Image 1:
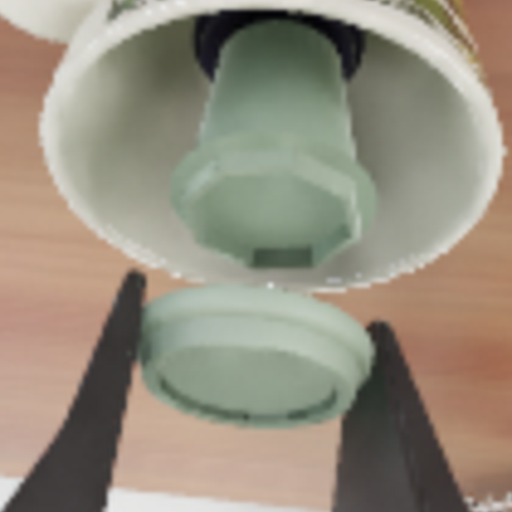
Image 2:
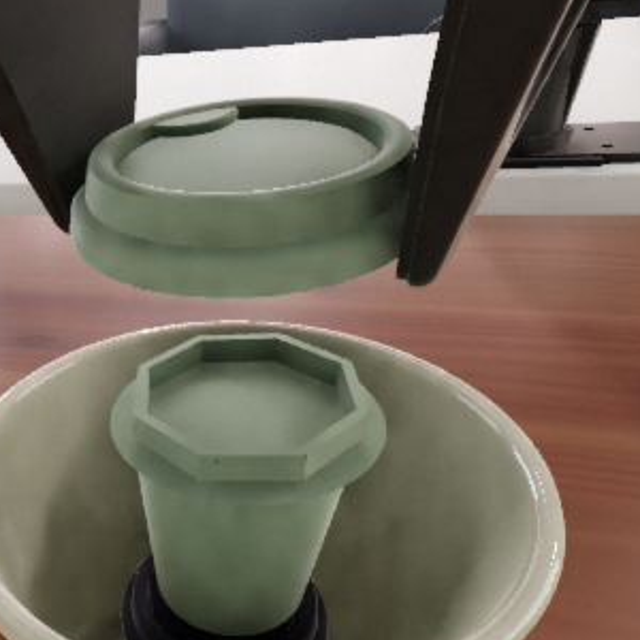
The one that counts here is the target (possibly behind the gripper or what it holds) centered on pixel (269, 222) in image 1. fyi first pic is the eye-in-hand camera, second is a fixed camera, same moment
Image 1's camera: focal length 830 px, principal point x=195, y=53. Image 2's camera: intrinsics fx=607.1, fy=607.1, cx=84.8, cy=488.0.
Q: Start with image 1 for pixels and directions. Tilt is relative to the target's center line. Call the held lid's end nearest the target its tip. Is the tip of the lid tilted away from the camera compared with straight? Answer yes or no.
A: no
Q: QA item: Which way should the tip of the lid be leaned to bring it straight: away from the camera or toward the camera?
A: The tip should be leaned 4° away from the camera.
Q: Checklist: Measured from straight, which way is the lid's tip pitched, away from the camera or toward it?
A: The tip is pitched 4° toward the camera.
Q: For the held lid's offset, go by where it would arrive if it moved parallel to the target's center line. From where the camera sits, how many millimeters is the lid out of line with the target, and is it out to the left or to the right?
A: 1.9 mm, to the left
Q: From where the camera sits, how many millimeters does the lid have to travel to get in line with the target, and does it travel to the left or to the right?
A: 1.9 mm, to the right
